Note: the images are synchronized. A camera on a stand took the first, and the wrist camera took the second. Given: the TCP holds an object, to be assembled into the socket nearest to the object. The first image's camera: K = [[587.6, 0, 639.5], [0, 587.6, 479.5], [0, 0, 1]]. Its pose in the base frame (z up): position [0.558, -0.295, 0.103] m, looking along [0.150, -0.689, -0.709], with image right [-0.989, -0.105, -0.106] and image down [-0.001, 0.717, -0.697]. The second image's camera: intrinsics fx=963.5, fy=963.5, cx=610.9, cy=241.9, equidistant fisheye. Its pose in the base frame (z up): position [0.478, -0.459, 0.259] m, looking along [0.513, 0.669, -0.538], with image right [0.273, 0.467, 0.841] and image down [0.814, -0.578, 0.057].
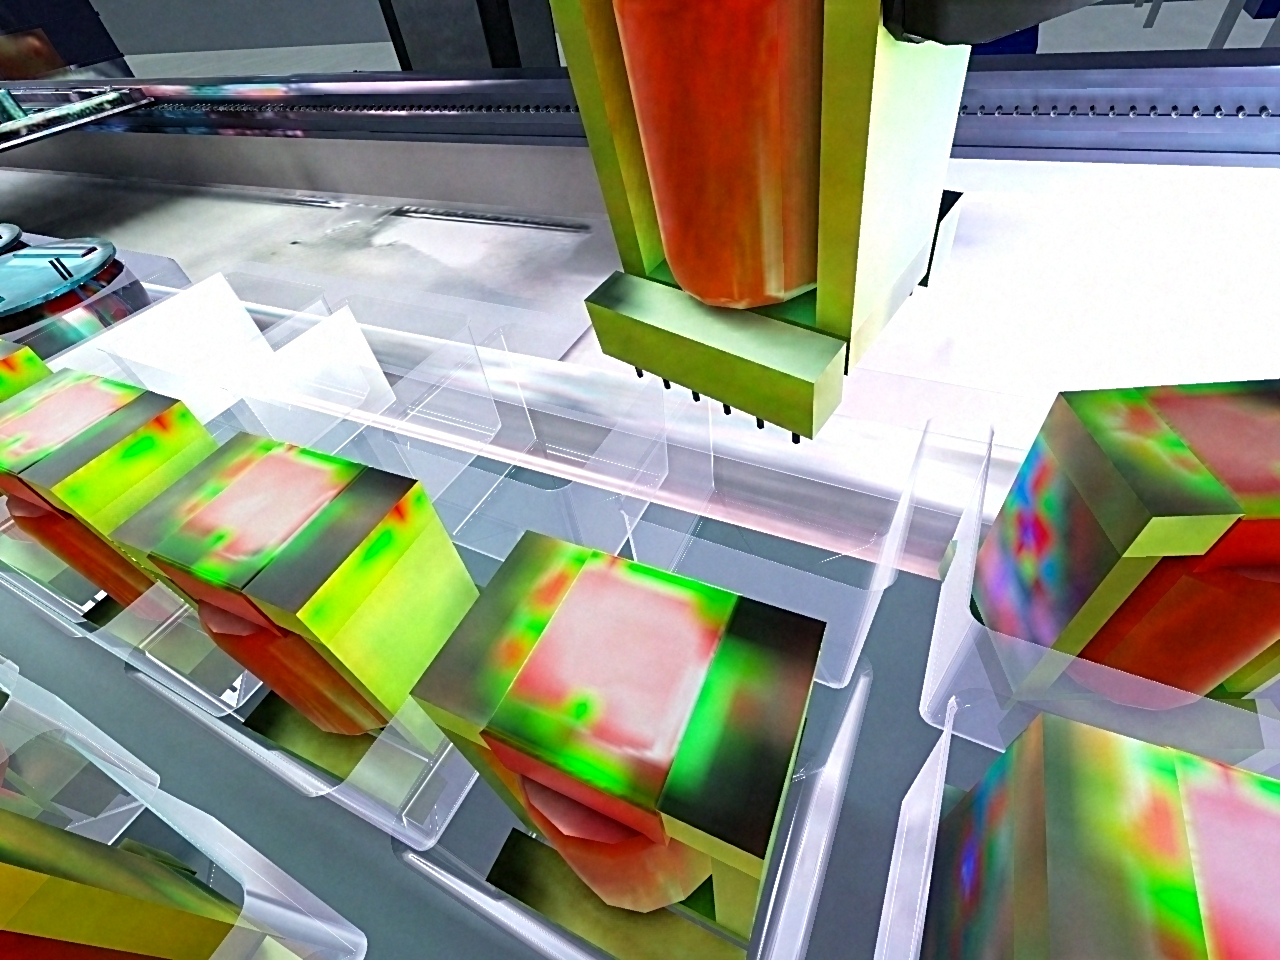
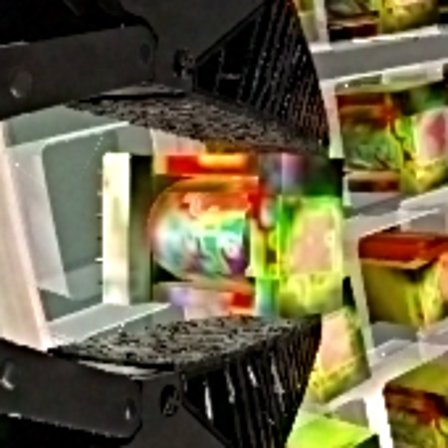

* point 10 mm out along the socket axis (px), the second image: (141, 206)
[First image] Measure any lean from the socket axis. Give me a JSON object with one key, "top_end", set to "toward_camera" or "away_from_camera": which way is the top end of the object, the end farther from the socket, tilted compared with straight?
{"top_end": "toward_camera"}
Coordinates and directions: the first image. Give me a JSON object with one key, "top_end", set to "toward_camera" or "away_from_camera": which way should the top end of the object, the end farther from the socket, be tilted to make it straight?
{"top_end": "away_from_camera"}
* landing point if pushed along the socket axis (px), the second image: (112, 222)
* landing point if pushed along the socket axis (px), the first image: (767, 433)
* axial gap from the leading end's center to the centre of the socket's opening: 18.3 mm
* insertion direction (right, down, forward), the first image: [0.11, 0.70, 0.71]
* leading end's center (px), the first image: (773, 335)
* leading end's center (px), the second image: (147, 226)
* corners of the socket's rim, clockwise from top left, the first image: (708, 360), (937, 403), (890, 596), (607, 508)
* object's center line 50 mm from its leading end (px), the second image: (305, 234)
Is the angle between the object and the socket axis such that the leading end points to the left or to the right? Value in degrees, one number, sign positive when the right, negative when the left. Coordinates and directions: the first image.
5
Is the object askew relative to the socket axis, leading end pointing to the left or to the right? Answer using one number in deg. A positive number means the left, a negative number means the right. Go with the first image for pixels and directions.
-5
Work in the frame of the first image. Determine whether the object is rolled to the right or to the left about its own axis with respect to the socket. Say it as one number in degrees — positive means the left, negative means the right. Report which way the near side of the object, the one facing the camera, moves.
14
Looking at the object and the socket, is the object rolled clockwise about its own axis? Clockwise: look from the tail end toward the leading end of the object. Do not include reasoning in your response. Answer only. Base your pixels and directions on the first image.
yes
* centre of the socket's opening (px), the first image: (780, 453)
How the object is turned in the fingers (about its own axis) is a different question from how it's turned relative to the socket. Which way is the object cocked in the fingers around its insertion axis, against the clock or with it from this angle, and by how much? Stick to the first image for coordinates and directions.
Against the clock, 2°
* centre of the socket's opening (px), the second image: (122, 205)
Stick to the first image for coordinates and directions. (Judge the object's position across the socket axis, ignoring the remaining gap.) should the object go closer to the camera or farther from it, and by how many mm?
closer to the camera, 4.7 mm
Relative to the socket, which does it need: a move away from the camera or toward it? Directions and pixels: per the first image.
toward
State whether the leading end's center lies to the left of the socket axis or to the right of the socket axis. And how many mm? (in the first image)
left, 2.3 mm
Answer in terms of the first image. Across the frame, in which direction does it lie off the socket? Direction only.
left
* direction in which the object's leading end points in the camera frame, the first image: [0.22, 0.58, 0.79]
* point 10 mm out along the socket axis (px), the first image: (784, 403)
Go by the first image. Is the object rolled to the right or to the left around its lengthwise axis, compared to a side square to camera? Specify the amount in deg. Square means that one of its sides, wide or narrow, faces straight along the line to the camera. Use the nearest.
left, 33 degrees
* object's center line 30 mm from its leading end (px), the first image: (762, 107)
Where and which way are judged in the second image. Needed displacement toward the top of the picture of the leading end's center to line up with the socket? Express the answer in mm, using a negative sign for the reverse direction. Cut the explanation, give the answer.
4.4
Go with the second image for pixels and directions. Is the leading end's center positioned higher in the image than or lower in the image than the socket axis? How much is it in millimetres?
lower, 4.4 mm
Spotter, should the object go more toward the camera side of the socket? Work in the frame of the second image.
No
